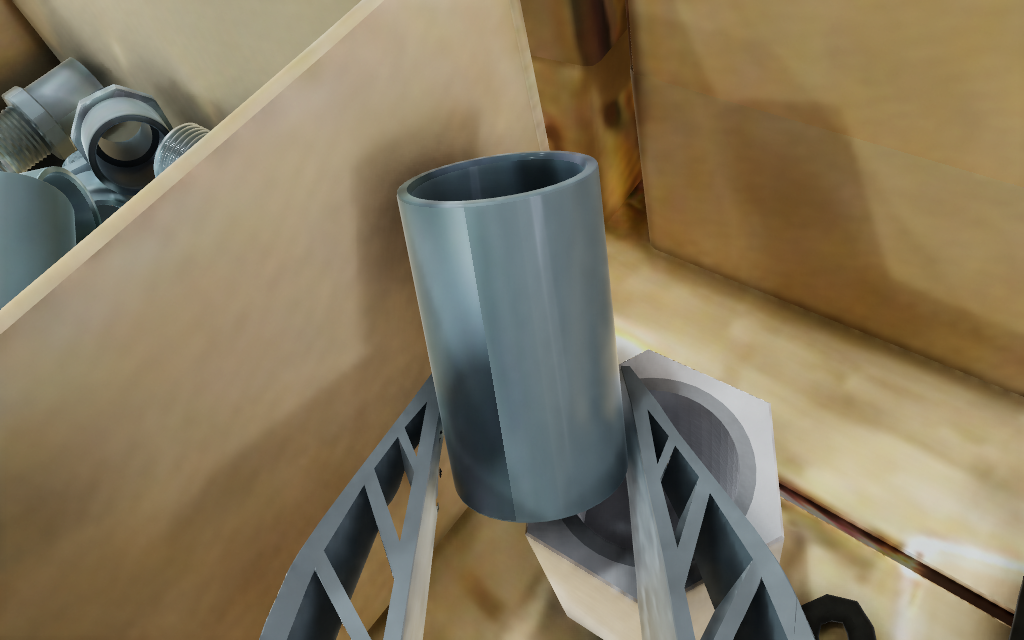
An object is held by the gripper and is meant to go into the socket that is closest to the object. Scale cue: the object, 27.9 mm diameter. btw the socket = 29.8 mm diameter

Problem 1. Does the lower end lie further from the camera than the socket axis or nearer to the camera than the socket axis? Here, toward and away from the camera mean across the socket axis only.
nearer
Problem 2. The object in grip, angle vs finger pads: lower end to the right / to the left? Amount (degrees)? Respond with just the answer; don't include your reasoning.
right, 9.5°
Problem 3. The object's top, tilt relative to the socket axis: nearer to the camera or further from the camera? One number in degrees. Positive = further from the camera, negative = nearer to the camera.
31.1
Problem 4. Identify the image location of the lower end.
[540, 469]
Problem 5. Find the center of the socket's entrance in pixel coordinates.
[649, 466]
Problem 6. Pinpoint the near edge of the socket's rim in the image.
[675, 549]
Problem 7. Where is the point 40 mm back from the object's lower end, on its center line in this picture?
[505, 231]
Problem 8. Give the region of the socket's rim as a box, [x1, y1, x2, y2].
[563, 390, 739, 551]
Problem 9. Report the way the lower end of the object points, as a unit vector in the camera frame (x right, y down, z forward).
[0.14, 0.91, 0.39]
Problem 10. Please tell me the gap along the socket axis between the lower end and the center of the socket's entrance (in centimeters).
1.16 cm
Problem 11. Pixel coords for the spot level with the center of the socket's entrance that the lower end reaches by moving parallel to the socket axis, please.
[552, 497]
